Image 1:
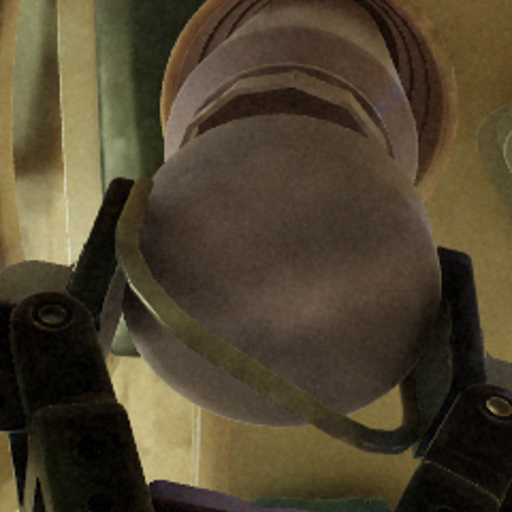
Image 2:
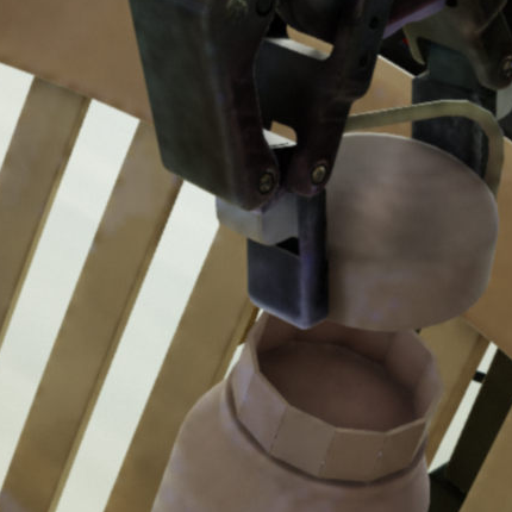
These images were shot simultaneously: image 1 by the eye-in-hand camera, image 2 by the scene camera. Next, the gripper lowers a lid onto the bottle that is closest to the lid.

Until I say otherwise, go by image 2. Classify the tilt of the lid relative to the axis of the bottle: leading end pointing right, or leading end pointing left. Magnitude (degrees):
right, 10 degrees
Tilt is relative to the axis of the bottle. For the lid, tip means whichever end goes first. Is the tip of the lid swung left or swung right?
It's swung right.
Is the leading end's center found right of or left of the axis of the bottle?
left
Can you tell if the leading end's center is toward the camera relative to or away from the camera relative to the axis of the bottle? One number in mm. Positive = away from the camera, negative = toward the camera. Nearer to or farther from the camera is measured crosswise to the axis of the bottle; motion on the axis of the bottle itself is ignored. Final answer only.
-1.8
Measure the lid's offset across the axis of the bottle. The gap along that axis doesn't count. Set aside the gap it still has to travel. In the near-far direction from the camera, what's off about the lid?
It's too near the camera.
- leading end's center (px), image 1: [281, 254]
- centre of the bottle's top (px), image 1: [279, 194]
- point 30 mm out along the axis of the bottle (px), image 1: [270, 231]
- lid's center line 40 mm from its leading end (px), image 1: [272, 371]
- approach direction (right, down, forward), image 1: [0.09, -0.30, 0.95]
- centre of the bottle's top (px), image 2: [346, 362]
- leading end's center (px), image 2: [373, 258]
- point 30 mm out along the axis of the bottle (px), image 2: [379, 278]
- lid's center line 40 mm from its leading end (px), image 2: [393, 128]
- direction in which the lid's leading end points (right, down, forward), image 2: [-0.11, 0.79, 0.60]
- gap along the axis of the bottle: 36.9 mm
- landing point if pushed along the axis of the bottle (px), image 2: [333, 361]
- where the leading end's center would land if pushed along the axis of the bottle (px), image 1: [291, 205]
